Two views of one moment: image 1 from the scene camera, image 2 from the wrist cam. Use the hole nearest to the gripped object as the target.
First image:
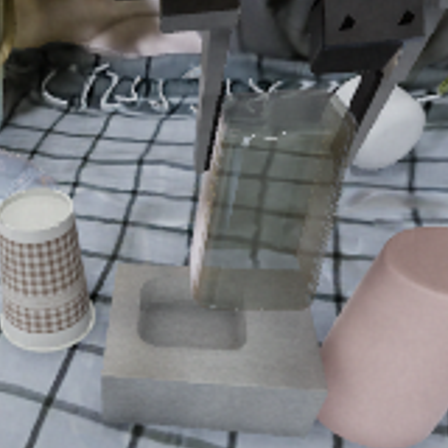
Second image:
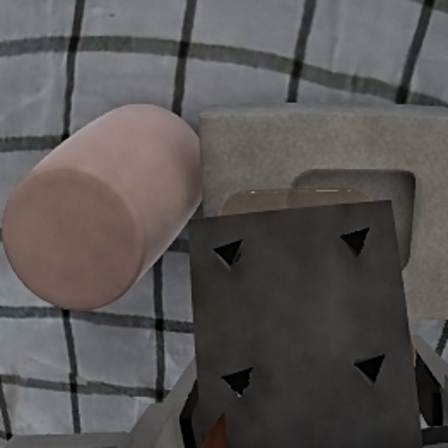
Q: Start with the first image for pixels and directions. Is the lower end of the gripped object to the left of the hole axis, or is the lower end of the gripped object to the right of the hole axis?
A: Right

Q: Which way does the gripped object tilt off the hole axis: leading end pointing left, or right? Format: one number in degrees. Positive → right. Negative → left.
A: +2

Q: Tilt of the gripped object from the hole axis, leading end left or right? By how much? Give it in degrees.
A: 2° right

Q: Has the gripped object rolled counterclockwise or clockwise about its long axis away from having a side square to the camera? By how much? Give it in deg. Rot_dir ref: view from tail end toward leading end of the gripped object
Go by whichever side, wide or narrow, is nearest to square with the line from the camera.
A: 12° counterclockwise

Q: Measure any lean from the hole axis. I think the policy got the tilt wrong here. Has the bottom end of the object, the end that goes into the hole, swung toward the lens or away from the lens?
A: toward

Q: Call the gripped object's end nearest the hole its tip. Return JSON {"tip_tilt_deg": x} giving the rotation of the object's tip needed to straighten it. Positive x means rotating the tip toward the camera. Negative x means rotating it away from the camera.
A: {"tip_tilt_deg": -5}
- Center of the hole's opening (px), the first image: (191, 311)
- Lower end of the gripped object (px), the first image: (247, 277)
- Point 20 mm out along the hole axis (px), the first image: (195, 286)
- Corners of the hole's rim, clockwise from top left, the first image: (142, 276), (241, 280), (249, 352), (136, 345)
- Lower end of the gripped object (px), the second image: (298, 258)
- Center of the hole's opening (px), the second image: (356, 236)
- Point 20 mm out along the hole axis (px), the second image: (361, 251)
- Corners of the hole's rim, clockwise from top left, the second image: (287, 169), (428, 170), (417, 296), (288, 298)
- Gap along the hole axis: 29 mm
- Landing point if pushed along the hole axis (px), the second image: (297, 234)
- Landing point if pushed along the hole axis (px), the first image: (237, 314)

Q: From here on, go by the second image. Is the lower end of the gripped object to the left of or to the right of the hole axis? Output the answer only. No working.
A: Left

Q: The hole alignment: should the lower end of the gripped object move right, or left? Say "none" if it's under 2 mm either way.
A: Right
